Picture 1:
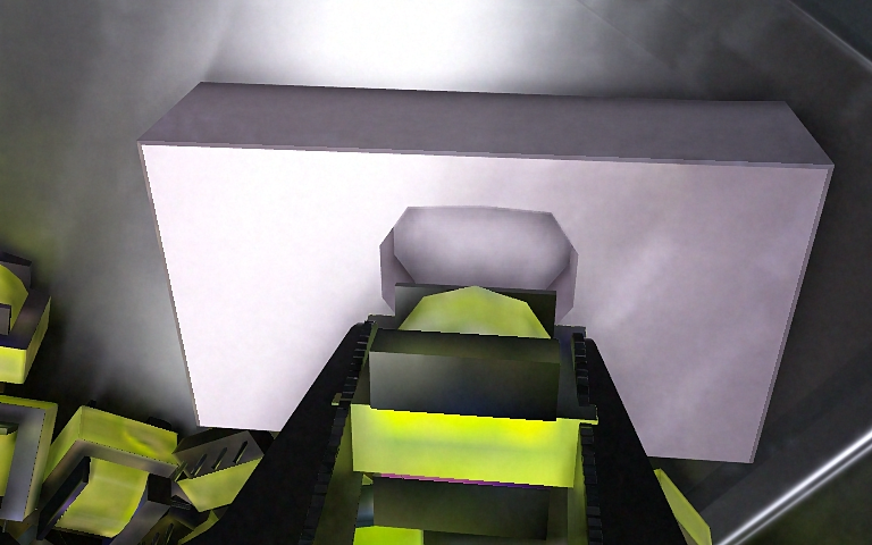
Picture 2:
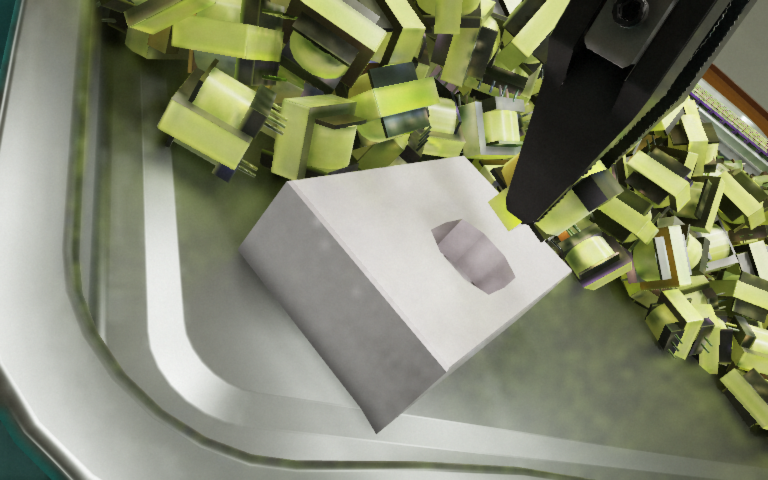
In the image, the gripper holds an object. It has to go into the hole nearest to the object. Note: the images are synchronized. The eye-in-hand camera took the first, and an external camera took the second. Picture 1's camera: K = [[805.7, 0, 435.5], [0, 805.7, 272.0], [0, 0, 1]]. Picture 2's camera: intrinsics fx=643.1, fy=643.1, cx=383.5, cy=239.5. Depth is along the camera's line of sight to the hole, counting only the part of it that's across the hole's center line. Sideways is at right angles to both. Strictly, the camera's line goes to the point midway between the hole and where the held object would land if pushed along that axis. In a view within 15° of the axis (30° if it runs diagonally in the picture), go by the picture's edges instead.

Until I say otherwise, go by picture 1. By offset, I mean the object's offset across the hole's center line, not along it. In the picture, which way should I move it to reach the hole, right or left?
left
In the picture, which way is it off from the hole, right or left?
right
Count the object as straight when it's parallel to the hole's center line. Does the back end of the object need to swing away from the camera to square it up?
Yes
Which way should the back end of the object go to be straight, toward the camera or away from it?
Away from the camera, by 8°.
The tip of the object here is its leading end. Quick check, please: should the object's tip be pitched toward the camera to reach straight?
Yes
